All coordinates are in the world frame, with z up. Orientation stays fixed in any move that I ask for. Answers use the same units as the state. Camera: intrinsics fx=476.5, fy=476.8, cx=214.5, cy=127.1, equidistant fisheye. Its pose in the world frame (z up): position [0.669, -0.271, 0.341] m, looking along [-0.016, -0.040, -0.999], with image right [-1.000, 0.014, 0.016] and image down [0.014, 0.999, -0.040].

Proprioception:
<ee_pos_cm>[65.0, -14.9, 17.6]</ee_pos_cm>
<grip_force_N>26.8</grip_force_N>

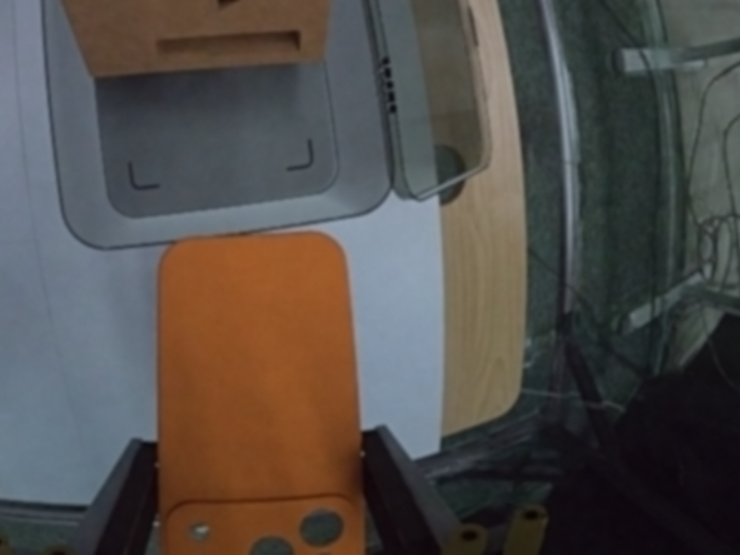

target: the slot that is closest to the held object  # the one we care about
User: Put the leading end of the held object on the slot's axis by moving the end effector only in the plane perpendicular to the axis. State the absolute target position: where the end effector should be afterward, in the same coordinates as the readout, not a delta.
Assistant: [65.5, -14.7, 17.4]
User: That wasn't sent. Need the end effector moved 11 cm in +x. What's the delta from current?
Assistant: [11.0, 0.0, 0.0]
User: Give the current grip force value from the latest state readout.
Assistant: 26.8 N
